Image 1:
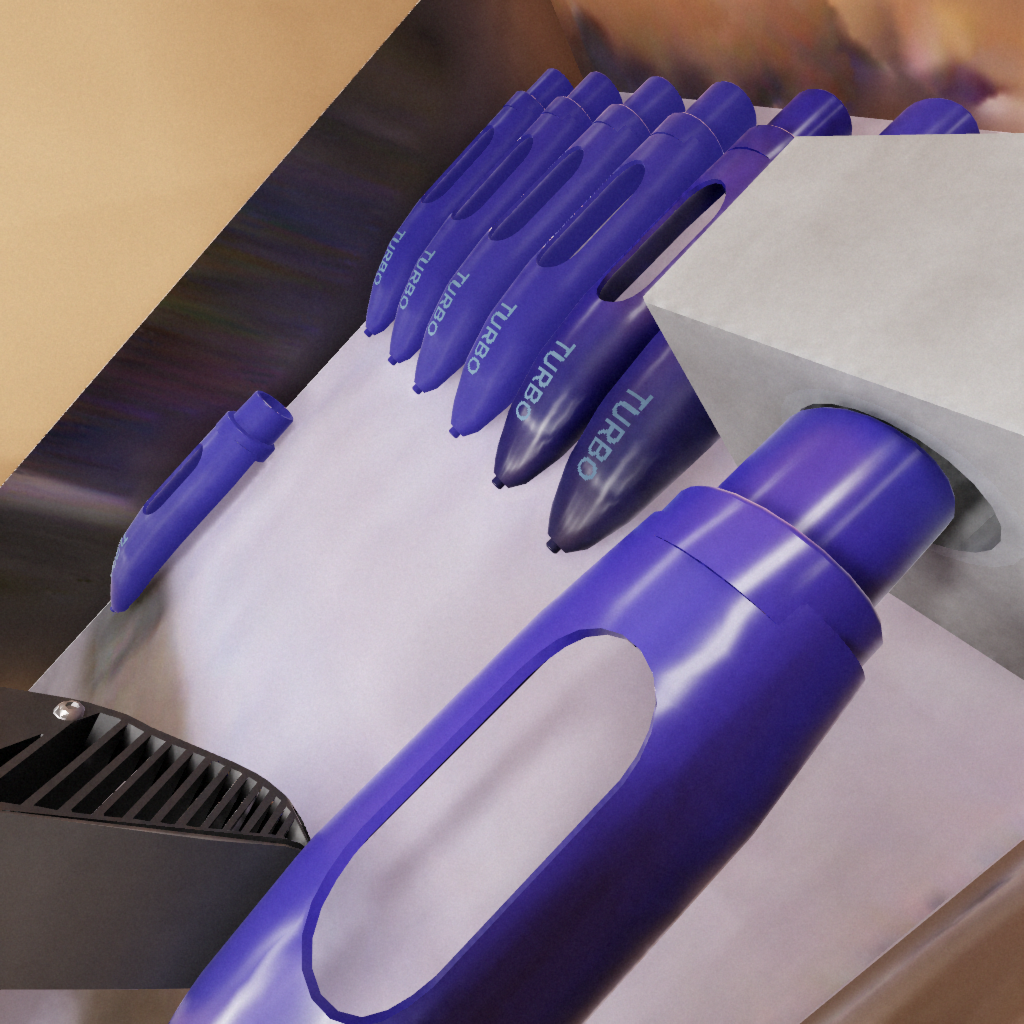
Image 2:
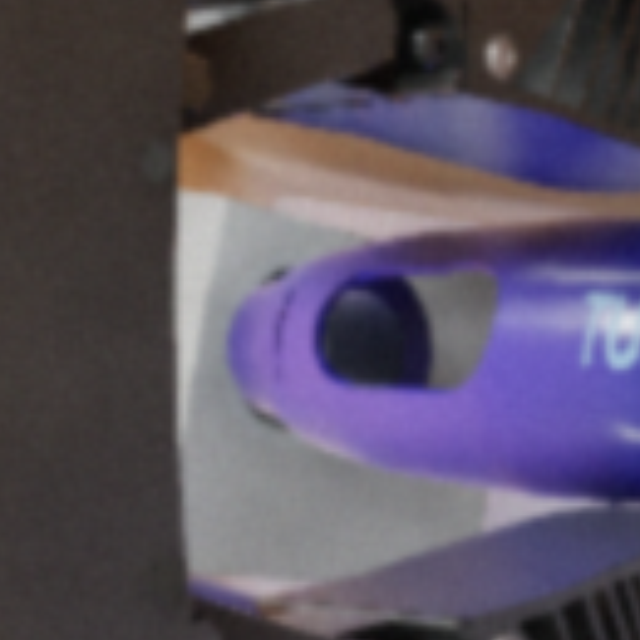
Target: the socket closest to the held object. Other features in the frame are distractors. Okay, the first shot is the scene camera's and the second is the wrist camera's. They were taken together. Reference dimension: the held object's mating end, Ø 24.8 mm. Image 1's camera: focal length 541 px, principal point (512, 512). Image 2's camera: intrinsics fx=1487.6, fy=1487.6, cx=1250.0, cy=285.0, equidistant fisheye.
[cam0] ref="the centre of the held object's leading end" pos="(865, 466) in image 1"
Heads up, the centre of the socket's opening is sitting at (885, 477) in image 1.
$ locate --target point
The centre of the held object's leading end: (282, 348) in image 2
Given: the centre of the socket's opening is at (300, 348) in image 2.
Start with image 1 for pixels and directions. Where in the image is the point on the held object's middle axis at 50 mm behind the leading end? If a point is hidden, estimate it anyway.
(620, 725)

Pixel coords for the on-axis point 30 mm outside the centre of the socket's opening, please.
(736, 620)

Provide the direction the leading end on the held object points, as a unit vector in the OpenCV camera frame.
[0.70, -0.71, 0.05]

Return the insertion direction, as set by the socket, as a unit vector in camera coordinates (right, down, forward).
[0.69, -0.72, -0.08]

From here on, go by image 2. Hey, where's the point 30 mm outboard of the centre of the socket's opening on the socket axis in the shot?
(390, 372)

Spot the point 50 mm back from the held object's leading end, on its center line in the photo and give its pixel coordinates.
(422, 354)

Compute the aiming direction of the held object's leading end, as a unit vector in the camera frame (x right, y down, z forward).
[-0.90, 0.01, 0.43]

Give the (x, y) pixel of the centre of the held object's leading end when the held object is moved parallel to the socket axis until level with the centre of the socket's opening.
(276, 346)

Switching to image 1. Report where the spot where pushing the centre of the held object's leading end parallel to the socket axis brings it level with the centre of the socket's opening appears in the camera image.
(876, 455)

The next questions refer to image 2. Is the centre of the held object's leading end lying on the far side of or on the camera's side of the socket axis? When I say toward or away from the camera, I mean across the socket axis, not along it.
Camera's side

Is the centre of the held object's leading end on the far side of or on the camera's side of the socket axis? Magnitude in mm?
Camera's side, 6 mm

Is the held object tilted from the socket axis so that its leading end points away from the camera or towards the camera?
Away

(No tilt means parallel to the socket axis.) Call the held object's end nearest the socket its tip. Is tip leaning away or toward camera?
away

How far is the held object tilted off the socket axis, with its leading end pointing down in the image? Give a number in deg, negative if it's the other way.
5.4

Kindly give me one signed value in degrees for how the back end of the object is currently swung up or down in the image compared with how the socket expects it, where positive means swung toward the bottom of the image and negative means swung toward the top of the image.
-5.4°

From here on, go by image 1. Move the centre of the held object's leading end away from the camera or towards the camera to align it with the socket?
Away

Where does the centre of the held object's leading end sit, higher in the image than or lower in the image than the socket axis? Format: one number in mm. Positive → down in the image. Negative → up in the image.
-3

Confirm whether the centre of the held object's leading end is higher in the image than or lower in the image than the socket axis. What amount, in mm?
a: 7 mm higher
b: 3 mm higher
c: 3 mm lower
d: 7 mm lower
b
